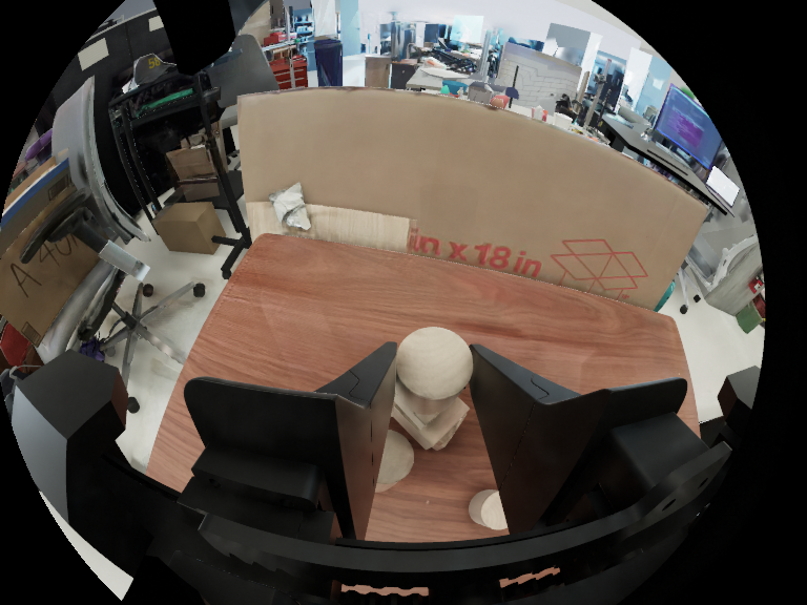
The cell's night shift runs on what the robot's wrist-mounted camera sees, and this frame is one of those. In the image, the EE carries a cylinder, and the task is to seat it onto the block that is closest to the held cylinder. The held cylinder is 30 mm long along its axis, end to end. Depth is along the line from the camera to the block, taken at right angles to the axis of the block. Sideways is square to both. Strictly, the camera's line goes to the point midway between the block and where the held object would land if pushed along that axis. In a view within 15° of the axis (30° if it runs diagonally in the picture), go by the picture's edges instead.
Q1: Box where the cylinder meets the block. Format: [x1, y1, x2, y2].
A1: [340, 340, 480, 480]
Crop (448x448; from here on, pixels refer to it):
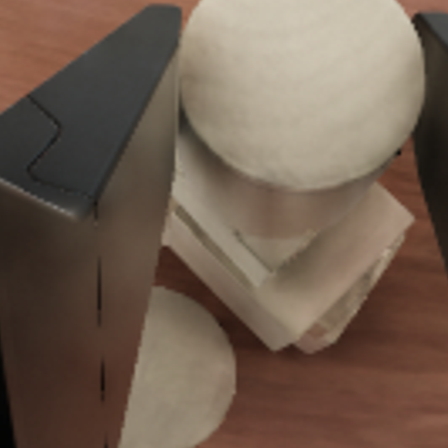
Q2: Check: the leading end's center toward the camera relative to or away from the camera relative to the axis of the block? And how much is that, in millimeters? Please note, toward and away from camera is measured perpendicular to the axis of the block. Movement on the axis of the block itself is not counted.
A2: Toward, 3 mm
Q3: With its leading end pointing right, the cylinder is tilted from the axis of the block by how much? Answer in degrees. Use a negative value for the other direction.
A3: 2
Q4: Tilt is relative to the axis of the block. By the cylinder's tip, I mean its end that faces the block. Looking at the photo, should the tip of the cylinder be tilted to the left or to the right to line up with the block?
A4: To the left.
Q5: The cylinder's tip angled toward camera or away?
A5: away
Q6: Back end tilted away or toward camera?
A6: toward
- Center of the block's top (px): (274, 143)
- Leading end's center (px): (278, 142)
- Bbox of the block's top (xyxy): [139, 22, 405, 275]
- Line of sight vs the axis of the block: 20°
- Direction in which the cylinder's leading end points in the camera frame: [-0.03, 0.55, 0.83]
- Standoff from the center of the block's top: 8 mm
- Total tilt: 2°
